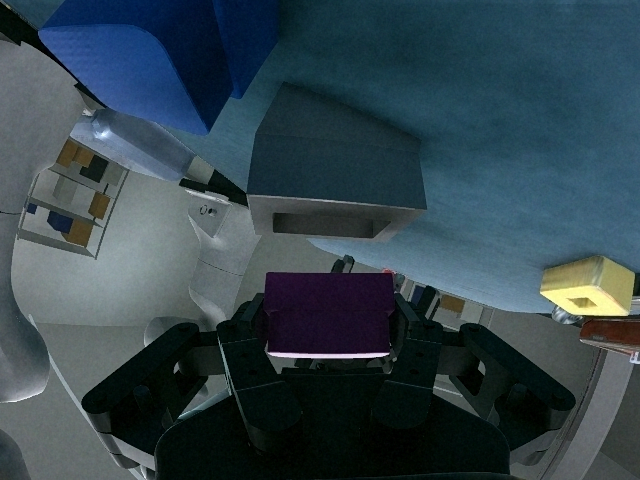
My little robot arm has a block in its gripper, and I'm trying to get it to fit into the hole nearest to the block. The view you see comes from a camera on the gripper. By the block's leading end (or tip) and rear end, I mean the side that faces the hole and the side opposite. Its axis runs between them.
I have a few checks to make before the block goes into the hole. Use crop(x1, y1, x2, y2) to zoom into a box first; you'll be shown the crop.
crop(180, 200, 430, 450)
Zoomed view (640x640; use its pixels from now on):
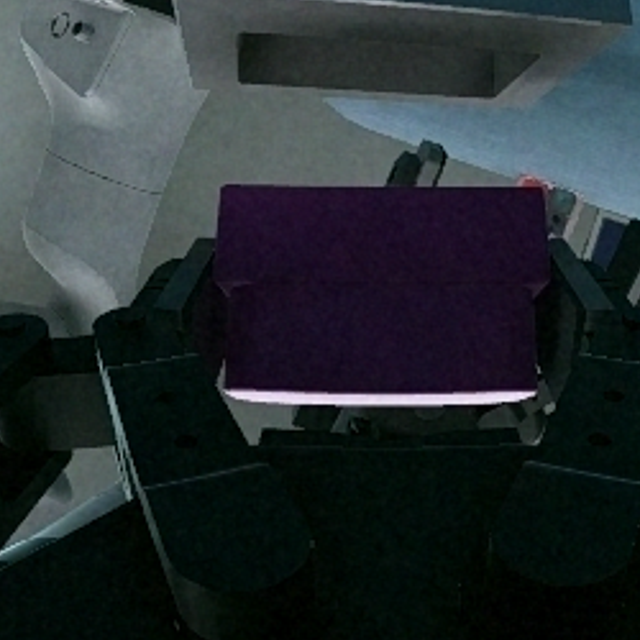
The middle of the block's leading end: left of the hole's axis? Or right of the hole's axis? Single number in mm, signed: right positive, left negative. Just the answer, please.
0.1
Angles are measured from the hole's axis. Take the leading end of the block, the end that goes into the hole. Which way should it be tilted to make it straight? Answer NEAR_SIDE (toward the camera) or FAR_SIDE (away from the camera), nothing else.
NEAR_SIDE
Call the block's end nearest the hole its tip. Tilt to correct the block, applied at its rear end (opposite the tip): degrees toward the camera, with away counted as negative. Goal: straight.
-11°
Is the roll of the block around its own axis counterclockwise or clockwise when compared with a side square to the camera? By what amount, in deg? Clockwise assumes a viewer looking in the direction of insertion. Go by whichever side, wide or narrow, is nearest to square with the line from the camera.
Clockwise, 1°
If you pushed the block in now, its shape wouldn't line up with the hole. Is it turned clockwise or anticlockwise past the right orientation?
It's turned anticlockwise past it.
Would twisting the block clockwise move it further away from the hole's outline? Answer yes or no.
No
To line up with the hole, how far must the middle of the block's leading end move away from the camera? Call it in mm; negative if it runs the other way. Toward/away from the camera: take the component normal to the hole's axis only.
1.6
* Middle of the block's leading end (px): (381, 213)
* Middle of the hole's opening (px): (381, 69)
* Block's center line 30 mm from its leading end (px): (380, 356)
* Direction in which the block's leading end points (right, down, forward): [0.01, -0.88, 0.48]
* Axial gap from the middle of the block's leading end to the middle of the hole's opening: 32.4 mm
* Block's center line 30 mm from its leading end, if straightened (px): (379, 357)
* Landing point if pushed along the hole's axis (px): (381, 66)
